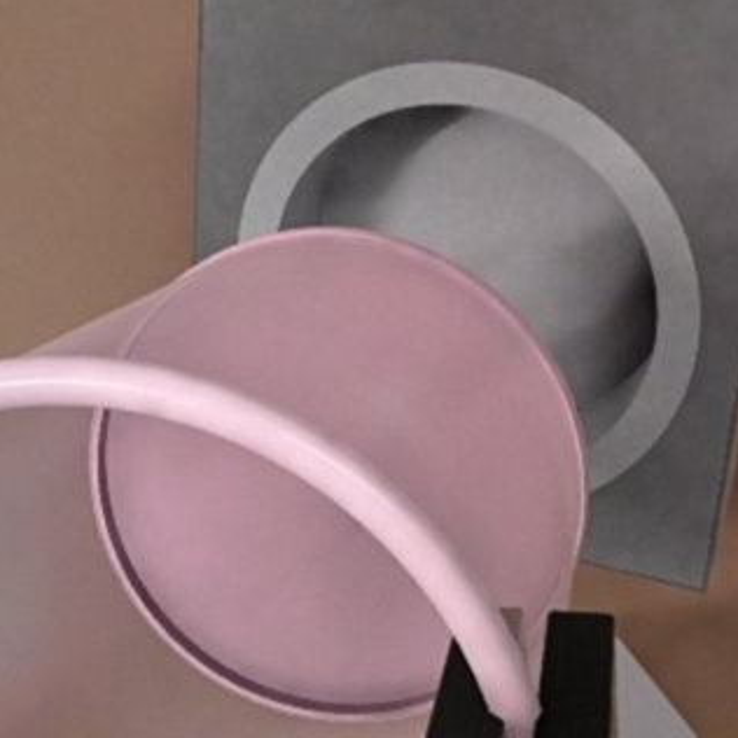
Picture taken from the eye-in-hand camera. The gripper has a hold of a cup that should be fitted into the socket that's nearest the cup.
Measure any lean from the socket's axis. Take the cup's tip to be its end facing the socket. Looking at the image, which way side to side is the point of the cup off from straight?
Left
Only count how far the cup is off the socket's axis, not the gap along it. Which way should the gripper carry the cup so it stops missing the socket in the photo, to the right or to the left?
It should carry it to the left.
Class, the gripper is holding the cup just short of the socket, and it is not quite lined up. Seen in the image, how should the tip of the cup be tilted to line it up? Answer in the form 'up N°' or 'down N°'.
up 10°
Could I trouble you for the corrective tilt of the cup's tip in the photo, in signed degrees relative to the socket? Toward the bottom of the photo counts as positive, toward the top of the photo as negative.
-10°
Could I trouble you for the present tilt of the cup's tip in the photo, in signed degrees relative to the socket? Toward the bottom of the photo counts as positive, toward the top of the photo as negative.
+10°
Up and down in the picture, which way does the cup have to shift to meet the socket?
Up
